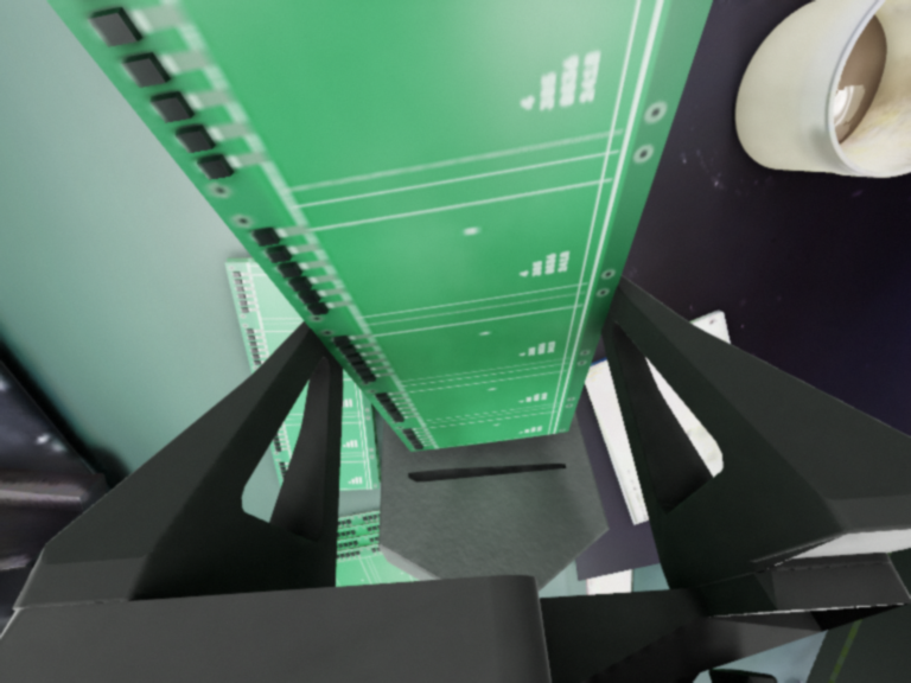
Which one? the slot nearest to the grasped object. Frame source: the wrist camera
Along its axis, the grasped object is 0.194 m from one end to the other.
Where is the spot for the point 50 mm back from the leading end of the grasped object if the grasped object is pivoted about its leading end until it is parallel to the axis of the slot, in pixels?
[500, 390]
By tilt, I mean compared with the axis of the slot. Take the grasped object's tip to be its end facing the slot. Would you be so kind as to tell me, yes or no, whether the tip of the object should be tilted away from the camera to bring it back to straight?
No
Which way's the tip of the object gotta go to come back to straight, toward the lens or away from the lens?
Toward
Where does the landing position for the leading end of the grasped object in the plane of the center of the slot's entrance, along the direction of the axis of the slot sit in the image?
[485, 452]
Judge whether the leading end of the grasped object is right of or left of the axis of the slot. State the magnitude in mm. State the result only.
left, 4 mm
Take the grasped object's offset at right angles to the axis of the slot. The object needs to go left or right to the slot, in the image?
Right
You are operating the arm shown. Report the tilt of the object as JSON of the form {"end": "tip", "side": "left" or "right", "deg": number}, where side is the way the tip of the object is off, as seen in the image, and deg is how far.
{"end": "tip", "side": "right", "deg": 7}
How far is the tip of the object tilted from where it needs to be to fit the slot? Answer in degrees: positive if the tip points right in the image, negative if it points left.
+7°
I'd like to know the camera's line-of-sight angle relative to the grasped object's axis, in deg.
17°
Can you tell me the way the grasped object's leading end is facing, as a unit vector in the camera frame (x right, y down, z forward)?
[0.13, 0.52, 0.84]
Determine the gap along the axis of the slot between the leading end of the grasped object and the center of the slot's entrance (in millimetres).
15 mm
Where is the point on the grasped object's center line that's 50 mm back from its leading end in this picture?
[480, 402]
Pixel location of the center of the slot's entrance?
[488, 470]
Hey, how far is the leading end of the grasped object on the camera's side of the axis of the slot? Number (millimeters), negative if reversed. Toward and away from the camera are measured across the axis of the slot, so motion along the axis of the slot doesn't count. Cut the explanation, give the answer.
-9
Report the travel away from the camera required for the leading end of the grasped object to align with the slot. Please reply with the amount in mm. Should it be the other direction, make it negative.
-9
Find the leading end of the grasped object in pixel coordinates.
[488, 441]
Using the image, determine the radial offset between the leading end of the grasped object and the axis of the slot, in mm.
10 mm
